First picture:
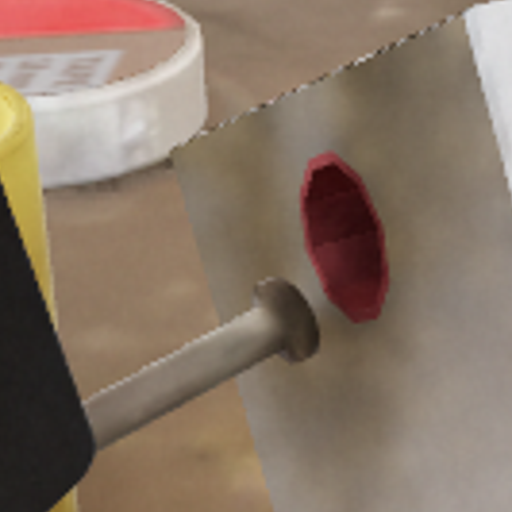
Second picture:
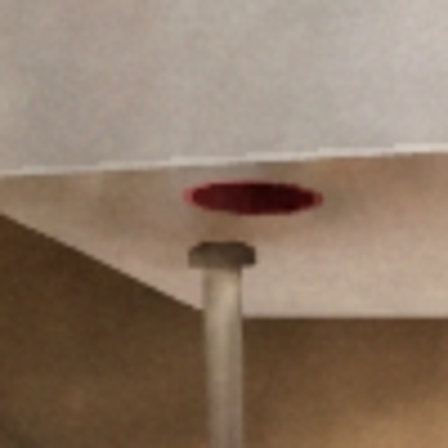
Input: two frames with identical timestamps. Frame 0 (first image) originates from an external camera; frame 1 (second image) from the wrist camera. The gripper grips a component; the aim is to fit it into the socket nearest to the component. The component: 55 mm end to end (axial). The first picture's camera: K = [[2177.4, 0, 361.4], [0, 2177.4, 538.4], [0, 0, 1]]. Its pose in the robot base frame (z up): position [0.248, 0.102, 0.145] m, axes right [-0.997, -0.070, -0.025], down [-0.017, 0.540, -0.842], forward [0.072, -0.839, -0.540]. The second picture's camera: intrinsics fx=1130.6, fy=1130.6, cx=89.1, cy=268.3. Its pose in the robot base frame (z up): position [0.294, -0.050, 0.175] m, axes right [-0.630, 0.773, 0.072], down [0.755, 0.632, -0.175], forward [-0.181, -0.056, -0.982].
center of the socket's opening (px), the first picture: [343, 238]
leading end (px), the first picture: [302, 311]
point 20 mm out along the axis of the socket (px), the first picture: [104, 305]
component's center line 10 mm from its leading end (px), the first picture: [196, 369]
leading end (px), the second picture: [222, 241]
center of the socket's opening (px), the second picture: [251, 198]
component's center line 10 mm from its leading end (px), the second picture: [223, 345]
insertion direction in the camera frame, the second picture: [0.07, -0.98, 0.18]
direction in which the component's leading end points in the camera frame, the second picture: [-0.01, -1.00, 0.00]
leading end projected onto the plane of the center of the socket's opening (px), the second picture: [223, 211]
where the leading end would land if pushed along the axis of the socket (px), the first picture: [335, 301]
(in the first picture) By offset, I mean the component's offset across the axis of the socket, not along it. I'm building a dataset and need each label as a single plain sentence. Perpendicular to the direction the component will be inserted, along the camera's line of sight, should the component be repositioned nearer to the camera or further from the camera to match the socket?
It should be repositioned nearer to the camera.
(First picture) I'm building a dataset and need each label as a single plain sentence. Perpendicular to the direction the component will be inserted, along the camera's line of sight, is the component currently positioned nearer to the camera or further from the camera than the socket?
It is positioned further from the camera.
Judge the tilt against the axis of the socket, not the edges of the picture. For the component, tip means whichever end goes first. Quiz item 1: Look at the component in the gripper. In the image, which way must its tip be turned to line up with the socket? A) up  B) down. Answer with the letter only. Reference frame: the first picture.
B
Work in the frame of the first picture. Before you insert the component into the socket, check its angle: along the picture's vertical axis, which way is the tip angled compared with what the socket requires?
Up
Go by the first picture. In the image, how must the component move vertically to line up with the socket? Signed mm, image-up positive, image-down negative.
+4.4 mm
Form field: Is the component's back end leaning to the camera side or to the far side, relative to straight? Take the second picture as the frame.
The back end leans 11° to the far side.
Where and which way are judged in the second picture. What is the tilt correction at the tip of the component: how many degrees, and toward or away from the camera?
11° away from the camera
